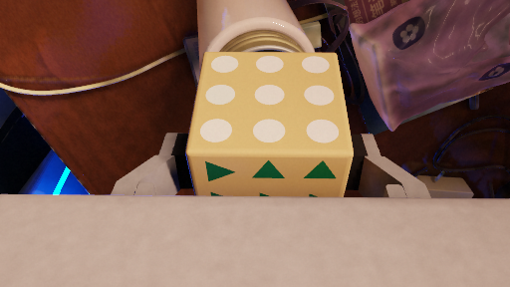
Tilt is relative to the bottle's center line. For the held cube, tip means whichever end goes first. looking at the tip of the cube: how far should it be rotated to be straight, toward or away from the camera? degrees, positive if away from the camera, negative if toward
+9°
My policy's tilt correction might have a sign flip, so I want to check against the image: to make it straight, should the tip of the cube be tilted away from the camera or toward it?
The tip should be tilted away from the camera.
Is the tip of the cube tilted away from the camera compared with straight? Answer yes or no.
no
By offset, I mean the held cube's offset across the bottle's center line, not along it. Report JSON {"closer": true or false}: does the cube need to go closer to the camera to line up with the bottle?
{"closer": false}
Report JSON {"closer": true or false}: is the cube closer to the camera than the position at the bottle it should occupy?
{"closer": true}
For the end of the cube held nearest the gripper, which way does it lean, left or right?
left
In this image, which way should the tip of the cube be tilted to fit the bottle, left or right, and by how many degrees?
Left, 12 degrees
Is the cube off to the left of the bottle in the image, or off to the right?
It's off to the right.
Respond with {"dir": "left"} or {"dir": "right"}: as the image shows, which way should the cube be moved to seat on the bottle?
{"dir": "left"}
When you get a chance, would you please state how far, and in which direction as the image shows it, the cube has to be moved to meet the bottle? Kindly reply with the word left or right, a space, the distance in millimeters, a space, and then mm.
left 1.1 mm
